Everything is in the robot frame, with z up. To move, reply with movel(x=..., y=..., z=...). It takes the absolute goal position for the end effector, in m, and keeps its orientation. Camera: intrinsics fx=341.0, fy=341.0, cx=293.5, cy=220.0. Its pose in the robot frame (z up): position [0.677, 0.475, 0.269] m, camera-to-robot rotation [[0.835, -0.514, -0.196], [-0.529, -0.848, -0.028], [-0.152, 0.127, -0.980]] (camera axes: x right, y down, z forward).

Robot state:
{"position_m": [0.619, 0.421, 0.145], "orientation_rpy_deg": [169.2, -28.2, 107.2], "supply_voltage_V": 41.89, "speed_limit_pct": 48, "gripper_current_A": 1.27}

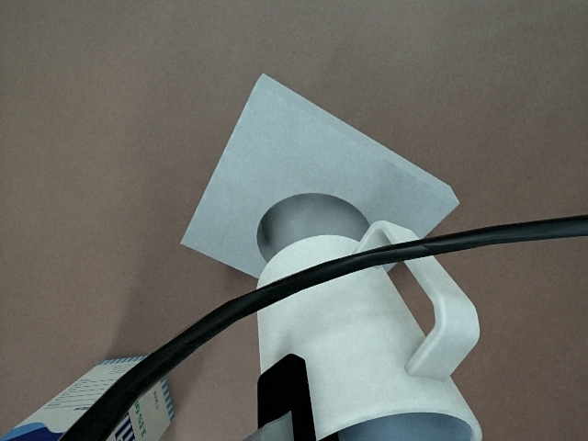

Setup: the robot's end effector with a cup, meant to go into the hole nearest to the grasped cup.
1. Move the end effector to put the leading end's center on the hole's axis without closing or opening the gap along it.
movel(x=0.619, y=0.429, z=0.149)
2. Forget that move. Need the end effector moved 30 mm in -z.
movel(x=0.619, y=0.421, z=0.115)
